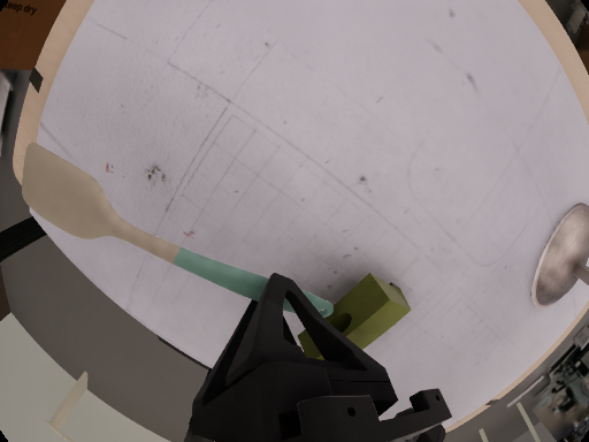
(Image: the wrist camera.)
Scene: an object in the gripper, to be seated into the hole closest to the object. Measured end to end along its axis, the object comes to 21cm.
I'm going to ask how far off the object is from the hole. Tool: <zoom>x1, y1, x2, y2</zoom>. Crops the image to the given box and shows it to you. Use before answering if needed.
<zoom>260, 250, 380, 370</zoom>
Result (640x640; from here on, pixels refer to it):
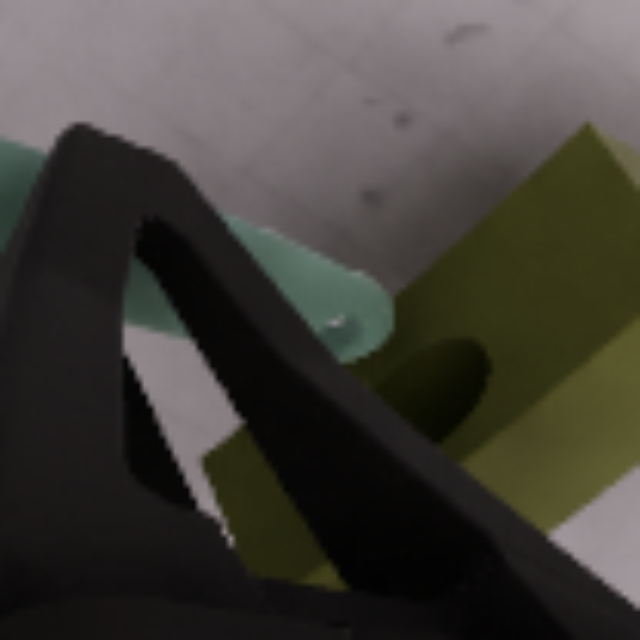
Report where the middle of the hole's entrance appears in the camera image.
(418,404)
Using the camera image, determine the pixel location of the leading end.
(383,334)
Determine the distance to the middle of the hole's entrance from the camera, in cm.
17.4 cm
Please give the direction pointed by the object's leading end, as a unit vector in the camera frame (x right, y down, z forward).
[0.80, 0.42, 0.42]
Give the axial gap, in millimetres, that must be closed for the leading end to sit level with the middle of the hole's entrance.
3.6 mm
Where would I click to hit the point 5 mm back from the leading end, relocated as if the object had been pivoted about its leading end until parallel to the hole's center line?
(359,327)
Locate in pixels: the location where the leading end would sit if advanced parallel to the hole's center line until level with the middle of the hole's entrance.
(398,338)
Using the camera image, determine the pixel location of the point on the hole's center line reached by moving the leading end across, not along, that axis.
(402,401)
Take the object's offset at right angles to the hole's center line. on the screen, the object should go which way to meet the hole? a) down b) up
a
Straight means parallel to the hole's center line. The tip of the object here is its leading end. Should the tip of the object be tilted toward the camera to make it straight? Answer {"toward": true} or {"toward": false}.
{"toward": false}
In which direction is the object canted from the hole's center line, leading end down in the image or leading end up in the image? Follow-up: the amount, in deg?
Down, 0.6°
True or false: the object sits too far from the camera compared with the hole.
True
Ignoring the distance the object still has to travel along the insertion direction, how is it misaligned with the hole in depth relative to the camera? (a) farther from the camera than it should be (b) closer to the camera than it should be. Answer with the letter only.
a
